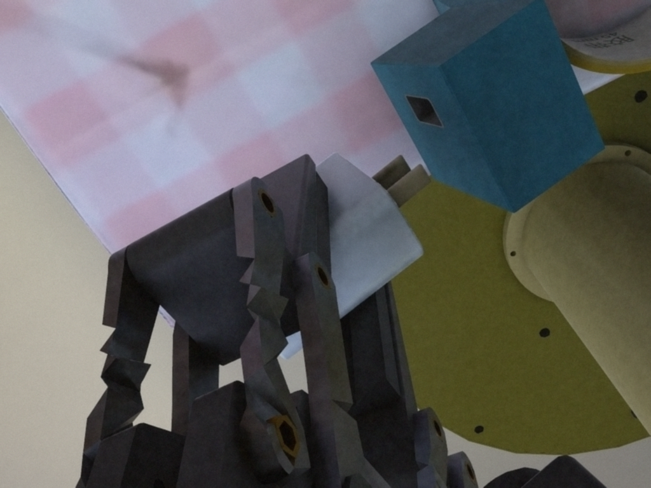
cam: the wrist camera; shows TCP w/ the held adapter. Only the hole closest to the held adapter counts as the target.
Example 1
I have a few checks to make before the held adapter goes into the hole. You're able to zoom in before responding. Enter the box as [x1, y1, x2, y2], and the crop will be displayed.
[280, 50, 530, 300]
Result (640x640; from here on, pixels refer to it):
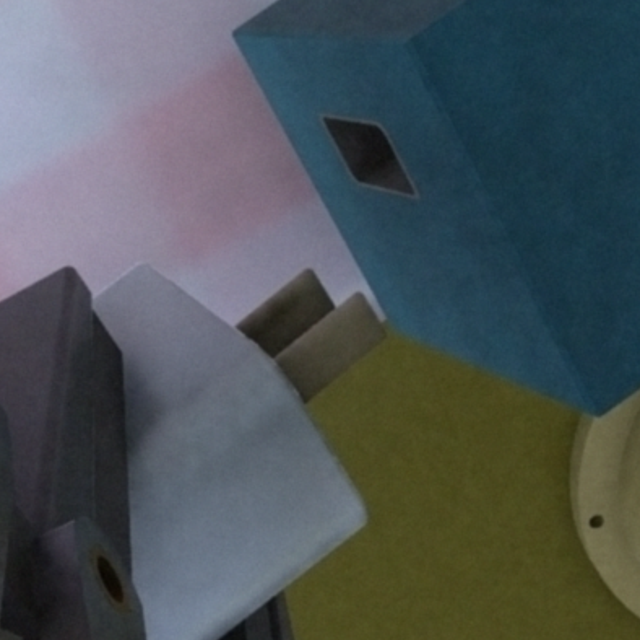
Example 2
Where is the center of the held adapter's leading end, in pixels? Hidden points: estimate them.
[350, 299]
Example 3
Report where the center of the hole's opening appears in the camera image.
[367, 155]
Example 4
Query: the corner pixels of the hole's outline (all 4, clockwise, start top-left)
[321, 116], [380, 126], [416, 196], [355, 181]
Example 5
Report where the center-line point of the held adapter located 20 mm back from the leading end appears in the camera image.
[214, 401]
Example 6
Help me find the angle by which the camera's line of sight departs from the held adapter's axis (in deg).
77
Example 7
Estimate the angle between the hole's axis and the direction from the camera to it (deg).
72
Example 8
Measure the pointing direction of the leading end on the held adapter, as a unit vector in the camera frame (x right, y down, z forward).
[0.80, -0.60, 0.04]
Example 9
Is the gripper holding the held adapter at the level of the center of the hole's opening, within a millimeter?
No
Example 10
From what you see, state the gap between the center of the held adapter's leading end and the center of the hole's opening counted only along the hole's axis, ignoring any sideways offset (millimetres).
11.5
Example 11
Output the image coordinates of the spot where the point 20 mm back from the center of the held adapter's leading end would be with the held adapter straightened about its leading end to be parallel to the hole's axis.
[211, 396]
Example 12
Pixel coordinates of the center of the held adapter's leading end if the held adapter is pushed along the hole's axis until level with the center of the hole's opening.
[428, 243]
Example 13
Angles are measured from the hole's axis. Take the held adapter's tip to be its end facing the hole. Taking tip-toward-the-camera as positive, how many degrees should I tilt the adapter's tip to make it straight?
-2 degrees
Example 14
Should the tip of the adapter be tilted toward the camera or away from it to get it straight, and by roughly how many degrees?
Away from the camera, 2°
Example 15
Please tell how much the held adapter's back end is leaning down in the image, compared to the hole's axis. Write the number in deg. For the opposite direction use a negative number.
+2
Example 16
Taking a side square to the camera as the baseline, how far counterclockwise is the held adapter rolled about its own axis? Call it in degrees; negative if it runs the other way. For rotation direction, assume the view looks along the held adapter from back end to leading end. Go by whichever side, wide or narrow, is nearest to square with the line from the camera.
-27
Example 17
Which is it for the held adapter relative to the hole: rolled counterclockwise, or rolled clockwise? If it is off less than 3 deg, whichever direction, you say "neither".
Clockwise
